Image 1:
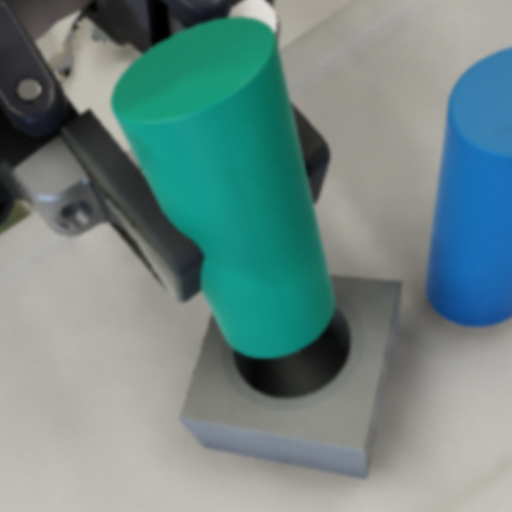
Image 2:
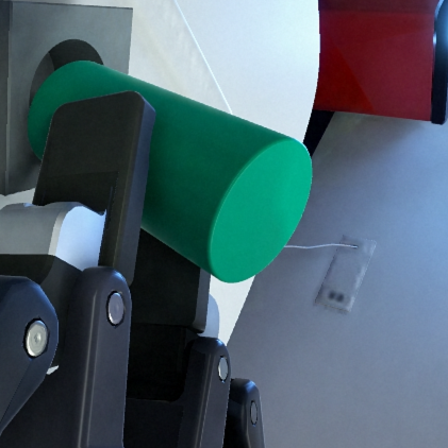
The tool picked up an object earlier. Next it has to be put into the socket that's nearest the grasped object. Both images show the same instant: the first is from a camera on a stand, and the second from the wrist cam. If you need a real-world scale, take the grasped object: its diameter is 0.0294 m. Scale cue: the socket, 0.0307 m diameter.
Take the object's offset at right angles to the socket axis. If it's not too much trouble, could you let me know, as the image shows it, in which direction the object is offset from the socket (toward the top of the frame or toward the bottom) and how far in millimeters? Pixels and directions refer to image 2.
Toward the bottom of the frame, 4.8 mm
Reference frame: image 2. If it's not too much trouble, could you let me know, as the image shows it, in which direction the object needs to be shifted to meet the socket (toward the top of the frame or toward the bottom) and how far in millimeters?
Toward the top of the frame, 4.8 mm
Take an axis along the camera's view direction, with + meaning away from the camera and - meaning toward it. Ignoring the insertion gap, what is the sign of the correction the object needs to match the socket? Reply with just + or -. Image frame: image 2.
+
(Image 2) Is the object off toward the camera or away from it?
toward
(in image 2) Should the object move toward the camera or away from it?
away
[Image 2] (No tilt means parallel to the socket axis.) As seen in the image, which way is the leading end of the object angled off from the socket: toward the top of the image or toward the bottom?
top
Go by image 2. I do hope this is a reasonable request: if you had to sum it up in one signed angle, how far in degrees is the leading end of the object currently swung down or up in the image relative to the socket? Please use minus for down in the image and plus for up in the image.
+9.6°
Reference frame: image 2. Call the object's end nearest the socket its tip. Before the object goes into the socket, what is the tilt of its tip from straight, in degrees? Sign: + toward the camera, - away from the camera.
-7.8°
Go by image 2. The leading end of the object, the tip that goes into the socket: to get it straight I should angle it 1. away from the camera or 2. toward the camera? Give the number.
2
